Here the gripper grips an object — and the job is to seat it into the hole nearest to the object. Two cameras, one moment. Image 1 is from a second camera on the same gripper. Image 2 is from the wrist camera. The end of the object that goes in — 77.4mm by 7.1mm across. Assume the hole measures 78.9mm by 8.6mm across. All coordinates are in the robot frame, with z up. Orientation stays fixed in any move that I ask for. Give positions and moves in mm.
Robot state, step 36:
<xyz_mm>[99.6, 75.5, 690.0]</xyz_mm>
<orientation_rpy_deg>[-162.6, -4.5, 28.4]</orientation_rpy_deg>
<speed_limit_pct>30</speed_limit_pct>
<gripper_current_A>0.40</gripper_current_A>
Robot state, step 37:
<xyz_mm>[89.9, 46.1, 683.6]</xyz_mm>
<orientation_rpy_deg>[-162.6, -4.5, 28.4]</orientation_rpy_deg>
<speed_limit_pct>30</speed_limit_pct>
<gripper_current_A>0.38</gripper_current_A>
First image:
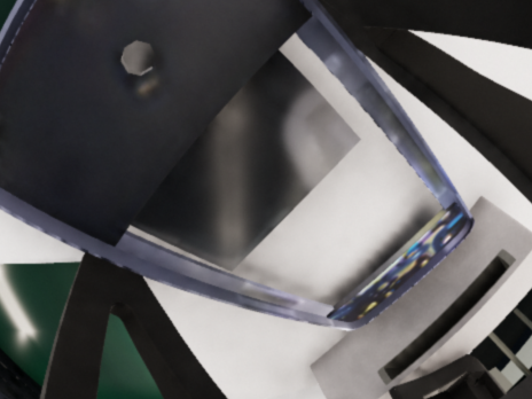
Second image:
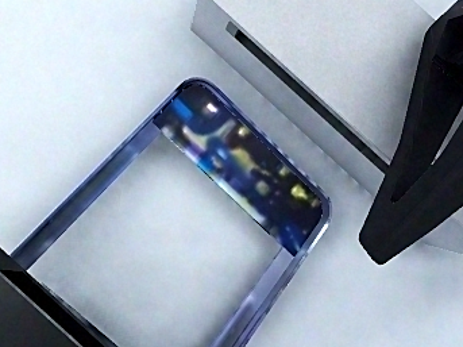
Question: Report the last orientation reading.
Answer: [-162.6, -4.5, 28.4]
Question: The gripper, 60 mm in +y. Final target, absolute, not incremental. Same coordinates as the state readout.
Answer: [89.9, 106.1, 683.6]
